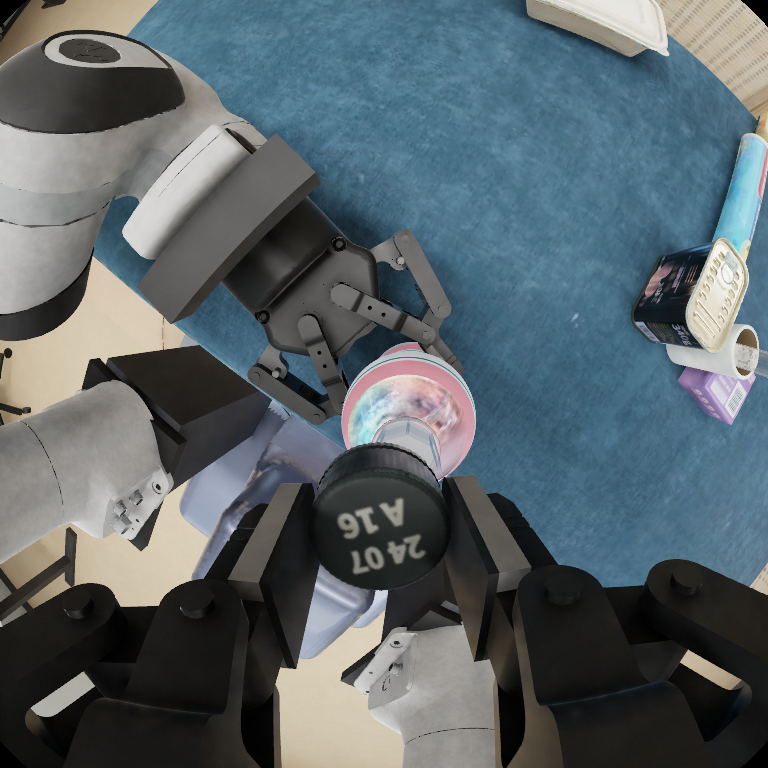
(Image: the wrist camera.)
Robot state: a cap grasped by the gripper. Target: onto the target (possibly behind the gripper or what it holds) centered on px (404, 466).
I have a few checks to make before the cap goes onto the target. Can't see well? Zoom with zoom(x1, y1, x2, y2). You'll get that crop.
zoom(270, 420, 490, 640)
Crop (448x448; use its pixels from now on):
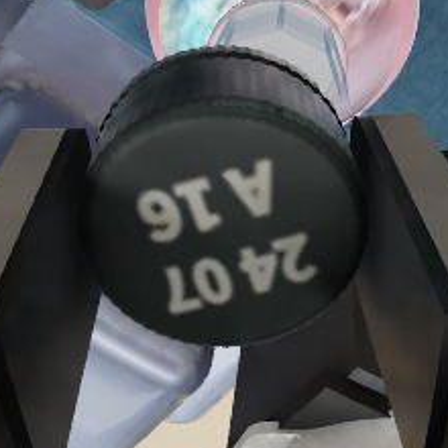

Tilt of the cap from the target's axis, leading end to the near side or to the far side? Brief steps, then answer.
Leading end at (222, 164)
10 mm back along its center line: (222, 201)
If it were straight, that would be at (212, 205)
The difference has a component of 5.6 px to the near side
At about 7.54 px/mm, that's 5.6 / 7.54 = 0.7 mm
Its tail end leans asin(0.7 / 10) = 4° that way, so its leading end points to the far side
So: far side

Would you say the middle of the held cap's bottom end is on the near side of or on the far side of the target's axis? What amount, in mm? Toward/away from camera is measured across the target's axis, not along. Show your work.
Leading end at (222, 164), target at (272, 94)
Gap along the axis ≈ 34.2 mm
Pushed straight on, it lands at (244, 68)
Its miss has a component of 21.0 px to the near side
Scale that way ≈ 5.53 px/mm
Offset = 21.0 / 5.53 = 3.8 mm
So: near side, 3.8 mm

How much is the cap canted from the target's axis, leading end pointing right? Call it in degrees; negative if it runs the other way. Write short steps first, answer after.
Leading end at (222, 164)
10 mm back along its center line: (222, 201)
If it were straight, that would be at (212, 205)
The difference has a component of 9.5 px right
At about 9.05 px/mm, that's 9.5 / 9.05 = 1.0 mm
Its tail end leans asin(1.0 / 10) = 6° that way, so its leading end points left
So: -6
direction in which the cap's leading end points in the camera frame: [-0.02, -0.10, 0.99]
